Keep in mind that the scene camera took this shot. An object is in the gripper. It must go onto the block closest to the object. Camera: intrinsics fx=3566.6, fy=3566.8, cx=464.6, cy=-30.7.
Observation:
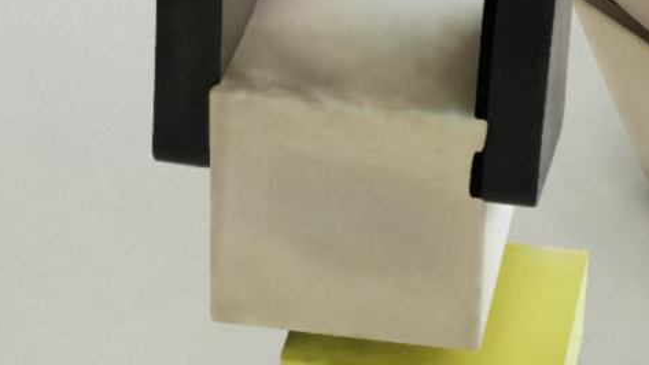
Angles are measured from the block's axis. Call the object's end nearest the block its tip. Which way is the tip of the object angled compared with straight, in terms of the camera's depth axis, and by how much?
Away from the camera, 4°

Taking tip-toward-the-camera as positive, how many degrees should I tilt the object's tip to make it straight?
4 degrees

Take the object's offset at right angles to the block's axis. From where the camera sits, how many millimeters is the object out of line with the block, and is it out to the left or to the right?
7.9 mm, to the left

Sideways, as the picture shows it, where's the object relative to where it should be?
Too far left
